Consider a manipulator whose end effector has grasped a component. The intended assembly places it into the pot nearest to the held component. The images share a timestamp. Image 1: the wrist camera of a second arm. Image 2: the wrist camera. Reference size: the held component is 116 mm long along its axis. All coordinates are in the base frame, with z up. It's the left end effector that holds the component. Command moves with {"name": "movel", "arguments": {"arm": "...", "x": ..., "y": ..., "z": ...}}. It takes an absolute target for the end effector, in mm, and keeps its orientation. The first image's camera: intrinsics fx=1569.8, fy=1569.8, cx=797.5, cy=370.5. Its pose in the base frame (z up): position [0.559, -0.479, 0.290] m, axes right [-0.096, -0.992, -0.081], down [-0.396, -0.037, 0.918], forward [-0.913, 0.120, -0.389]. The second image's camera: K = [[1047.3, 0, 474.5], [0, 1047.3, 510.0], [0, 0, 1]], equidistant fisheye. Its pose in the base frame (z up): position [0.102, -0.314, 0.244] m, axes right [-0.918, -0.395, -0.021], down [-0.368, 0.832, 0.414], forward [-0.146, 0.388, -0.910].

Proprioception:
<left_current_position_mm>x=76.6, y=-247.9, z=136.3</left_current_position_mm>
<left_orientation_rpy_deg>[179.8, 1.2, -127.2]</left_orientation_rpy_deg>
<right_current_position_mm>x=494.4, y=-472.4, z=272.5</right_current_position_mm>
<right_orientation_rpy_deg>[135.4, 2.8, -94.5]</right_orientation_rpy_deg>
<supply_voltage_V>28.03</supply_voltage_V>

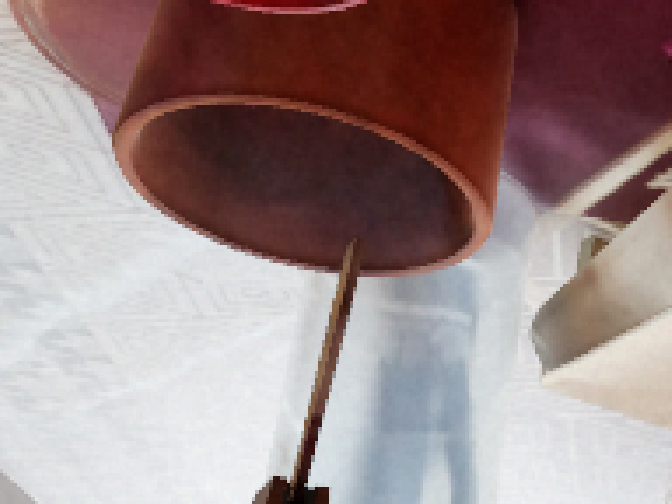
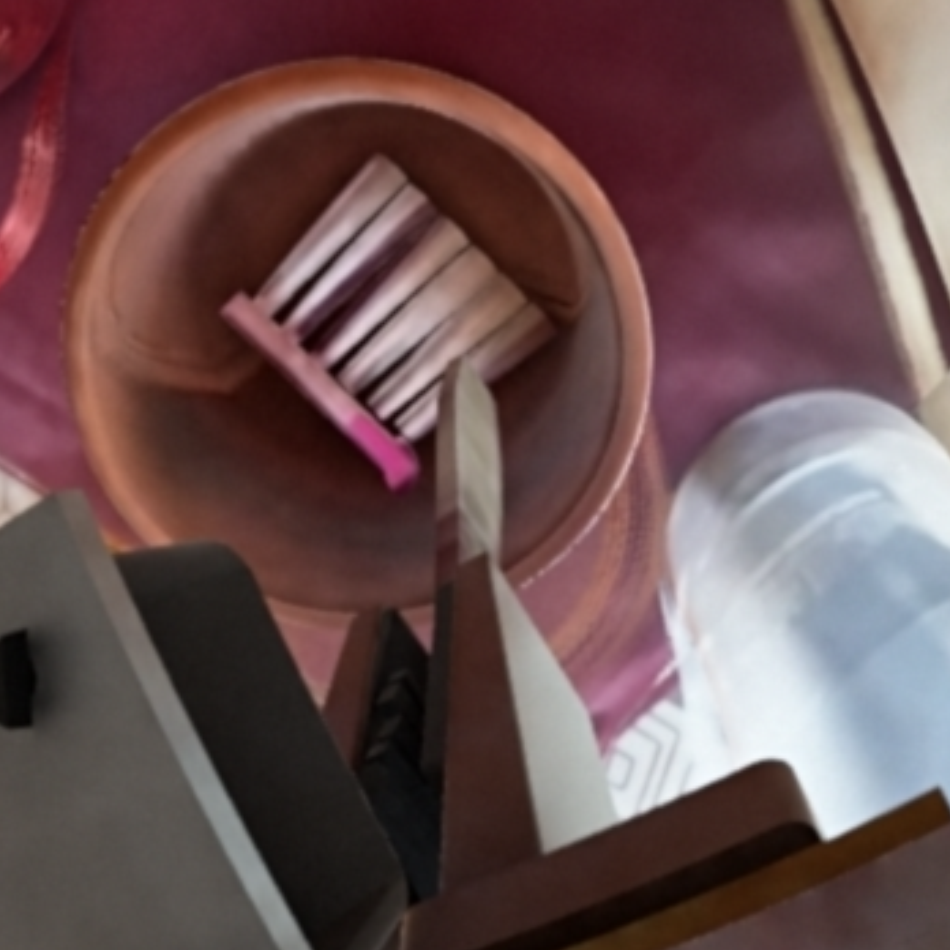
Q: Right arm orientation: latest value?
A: [135.4, 2.8, -94.5]
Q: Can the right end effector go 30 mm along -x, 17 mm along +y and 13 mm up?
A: {"name": "movel", "arguments": {"arm": "right", "x": 464.4, "y": -455.4, "z": 285.5}}
